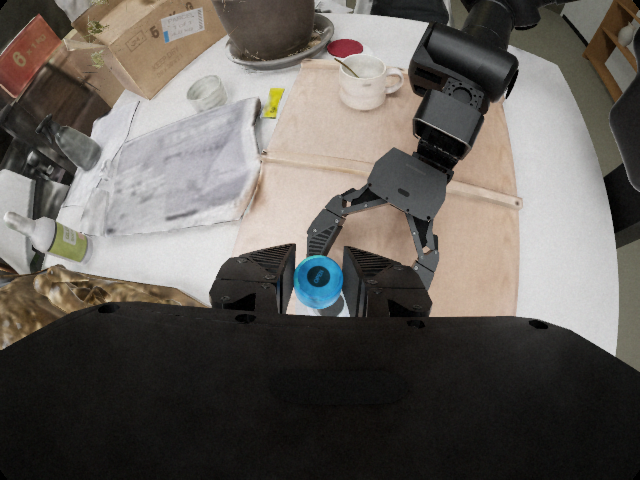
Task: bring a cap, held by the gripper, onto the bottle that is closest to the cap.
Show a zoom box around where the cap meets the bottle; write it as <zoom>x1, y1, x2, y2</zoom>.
<zoom>270, 230, 370, 330</zoom>
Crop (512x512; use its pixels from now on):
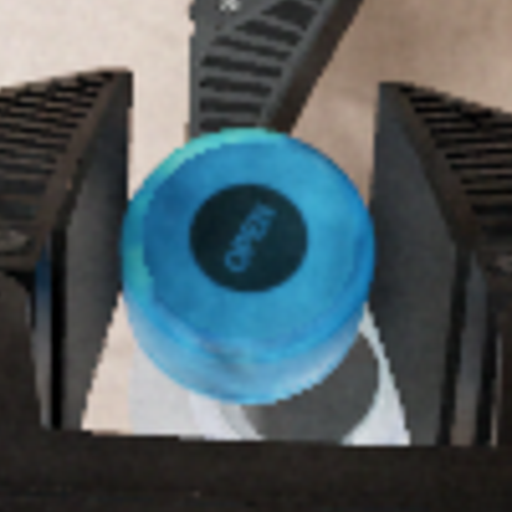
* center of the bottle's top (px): (297, 372)
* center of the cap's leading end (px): (244, 290)
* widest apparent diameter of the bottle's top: 191 px
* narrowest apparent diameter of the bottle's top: 185 px
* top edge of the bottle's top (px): (297, 277)
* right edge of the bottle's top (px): (393, 370)
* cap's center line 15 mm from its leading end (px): (248, 244)
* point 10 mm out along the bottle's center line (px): (292, 366)
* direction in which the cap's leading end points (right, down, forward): [-0.04, 0.52, 0.85]
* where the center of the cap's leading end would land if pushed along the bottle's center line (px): (249, 296)
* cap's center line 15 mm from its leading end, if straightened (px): (230, 274)
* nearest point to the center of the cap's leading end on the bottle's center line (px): (294, 368)
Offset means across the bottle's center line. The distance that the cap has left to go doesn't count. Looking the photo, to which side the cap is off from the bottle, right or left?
Left
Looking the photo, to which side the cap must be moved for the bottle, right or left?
Right
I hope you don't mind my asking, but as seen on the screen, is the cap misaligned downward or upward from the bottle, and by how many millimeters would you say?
Upward, 10.1 mm
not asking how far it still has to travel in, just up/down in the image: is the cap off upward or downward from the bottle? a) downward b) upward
b
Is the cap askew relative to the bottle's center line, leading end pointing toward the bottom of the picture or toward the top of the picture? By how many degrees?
down, 14 degrees
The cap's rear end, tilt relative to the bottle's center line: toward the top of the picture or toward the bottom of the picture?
up
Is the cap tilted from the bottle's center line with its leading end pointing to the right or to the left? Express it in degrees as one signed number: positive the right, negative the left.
-8
